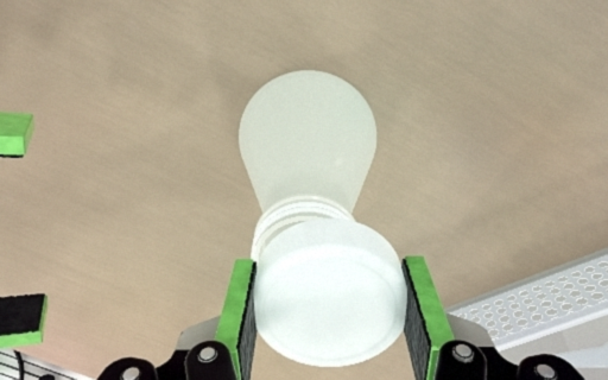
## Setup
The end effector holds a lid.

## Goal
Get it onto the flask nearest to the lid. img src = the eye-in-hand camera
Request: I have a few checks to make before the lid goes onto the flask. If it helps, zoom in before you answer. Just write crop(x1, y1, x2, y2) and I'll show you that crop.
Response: crop(190, 120, 450, 380)
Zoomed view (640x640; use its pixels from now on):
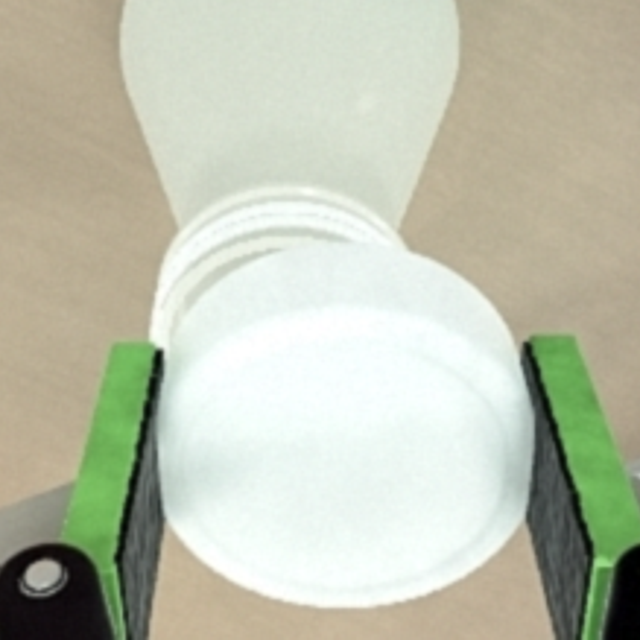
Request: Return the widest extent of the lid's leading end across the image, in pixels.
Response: 357
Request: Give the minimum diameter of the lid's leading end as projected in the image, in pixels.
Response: 282
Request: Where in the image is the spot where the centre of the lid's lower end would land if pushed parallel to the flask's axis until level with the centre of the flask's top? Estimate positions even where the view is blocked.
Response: [336, 322]
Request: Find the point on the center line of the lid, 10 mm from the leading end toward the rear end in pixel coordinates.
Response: [342, 434]
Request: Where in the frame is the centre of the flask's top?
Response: [289, 353]
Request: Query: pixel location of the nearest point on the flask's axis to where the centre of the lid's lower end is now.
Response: [288, 423]
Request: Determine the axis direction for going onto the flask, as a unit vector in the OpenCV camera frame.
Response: [0.01, -0.44, 0.90]
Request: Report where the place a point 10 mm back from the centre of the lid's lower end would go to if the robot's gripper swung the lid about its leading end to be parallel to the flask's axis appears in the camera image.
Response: [343, 432]
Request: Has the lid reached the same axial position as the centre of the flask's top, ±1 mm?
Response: no
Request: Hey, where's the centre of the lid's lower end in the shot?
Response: [340, 390]
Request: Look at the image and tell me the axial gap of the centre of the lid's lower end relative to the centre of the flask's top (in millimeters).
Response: 19
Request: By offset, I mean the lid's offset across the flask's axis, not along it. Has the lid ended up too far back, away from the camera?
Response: No
